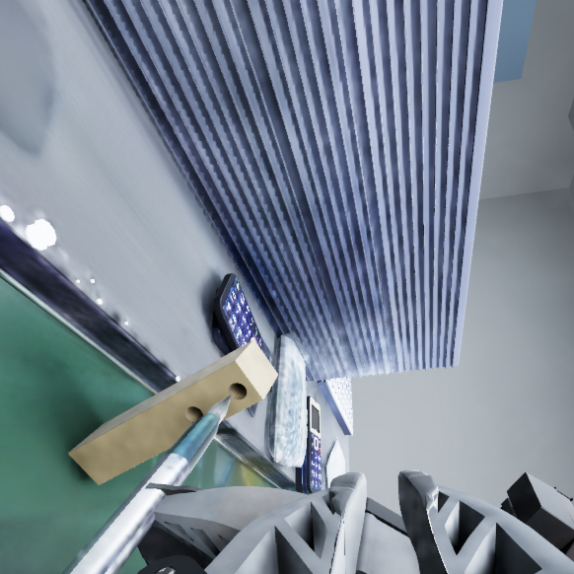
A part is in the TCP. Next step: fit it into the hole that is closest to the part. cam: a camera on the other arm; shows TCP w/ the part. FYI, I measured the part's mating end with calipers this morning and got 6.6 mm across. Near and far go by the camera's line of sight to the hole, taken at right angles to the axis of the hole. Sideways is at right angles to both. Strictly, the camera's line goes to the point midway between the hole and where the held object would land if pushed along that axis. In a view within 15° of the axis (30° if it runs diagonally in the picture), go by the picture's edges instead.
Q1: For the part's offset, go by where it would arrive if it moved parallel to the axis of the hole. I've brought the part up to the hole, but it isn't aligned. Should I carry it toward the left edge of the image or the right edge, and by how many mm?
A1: The right edge, 1 mm
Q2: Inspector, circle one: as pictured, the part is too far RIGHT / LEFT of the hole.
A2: Left
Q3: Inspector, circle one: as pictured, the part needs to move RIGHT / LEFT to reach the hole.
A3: Right
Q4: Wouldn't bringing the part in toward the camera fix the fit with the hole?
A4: Yes
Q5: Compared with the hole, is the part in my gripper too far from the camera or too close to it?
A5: It's too far from the camera.
